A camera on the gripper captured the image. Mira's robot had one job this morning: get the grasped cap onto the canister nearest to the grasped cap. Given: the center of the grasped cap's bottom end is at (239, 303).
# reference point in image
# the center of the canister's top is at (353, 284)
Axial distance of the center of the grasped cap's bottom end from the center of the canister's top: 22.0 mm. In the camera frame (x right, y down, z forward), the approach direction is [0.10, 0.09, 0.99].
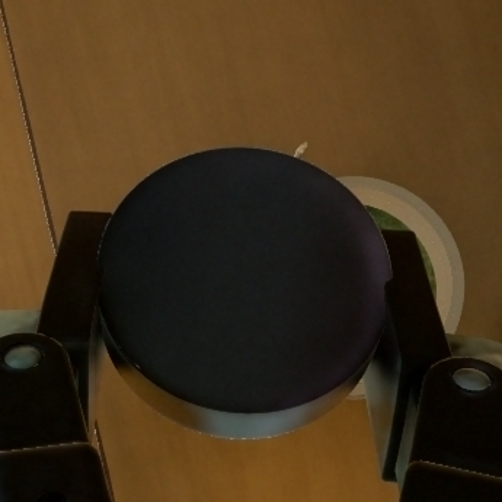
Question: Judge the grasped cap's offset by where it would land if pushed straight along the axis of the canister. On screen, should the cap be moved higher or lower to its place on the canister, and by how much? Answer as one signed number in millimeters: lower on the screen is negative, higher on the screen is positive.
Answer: +4 mm
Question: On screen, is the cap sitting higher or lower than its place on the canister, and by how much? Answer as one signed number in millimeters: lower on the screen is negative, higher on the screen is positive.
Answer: -4 mm
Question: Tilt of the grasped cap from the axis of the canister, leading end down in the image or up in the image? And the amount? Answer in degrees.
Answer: down, 24 degrees
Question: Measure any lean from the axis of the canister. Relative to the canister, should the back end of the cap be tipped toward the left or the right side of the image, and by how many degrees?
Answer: Toward the left side, 7 degrees
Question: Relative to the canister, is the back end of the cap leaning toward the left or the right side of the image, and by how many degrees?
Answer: Toward the right side, 7 degrees
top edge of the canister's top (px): (351, 175)
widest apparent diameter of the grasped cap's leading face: 281 px
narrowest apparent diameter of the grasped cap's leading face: 253 px
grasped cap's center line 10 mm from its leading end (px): (243, 275)
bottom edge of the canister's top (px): (354, 395)
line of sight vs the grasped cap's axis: 25 degrees
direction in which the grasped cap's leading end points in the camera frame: [-0.03, 0.48, 0.87]
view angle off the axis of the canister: 3 degrees
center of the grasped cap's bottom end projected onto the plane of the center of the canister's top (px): (247, 306)
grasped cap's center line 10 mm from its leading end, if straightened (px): (235, 302)
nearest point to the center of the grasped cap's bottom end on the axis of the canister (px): (359, 278)
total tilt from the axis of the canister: 25 degrees
